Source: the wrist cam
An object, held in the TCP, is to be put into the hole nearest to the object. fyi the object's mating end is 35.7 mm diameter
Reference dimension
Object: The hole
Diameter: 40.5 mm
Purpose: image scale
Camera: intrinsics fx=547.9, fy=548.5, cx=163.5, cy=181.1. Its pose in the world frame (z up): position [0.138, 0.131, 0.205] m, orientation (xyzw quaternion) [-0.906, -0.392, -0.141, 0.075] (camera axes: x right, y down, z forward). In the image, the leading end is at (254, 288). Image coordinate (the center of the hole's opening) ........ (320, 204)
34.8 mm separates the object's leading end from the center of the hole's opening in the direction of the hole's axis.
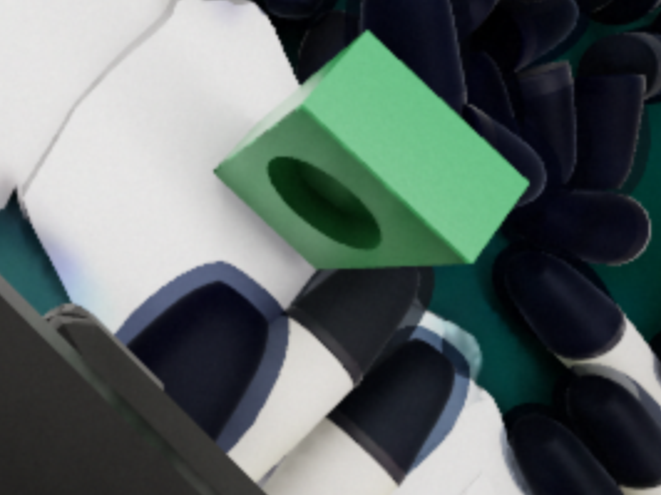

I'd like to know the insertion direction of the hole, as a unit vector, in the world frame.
[-0.04, 1.00, 0.00]
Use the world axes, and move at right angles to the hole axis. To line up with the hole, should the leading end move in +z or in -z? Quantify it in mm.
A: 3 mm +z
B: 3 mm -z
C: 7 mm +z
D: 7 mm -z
D
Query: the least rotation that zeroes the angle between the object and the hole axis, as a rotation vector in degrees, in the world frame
[1, 0, 1]
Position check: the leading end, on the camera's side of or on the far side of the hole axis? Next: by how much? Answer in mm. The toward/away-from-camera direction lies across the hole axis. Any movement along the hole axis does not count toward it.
7 mm to the camera's side
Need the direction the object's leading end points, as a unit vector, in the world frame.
[-0.03, 1.00, -0.02]
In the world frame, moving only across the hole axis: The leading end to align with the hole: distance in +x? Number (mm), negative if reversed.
+3
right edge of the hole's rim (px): (377, 247)
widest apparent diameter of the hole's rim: 138 px
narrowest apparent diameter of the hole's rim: 52 px
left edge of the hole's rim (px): (267, 163)
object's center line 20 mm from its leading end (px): (208, 345)
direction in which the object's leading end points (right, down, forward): [0.67, -0.70, 0.26]
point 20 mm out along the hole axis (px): (280, 252)
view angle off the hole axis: 67°
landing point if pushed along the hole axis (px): (329, 198)
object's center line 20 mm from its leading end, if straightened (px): (208, 345)
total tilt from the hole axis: 1°
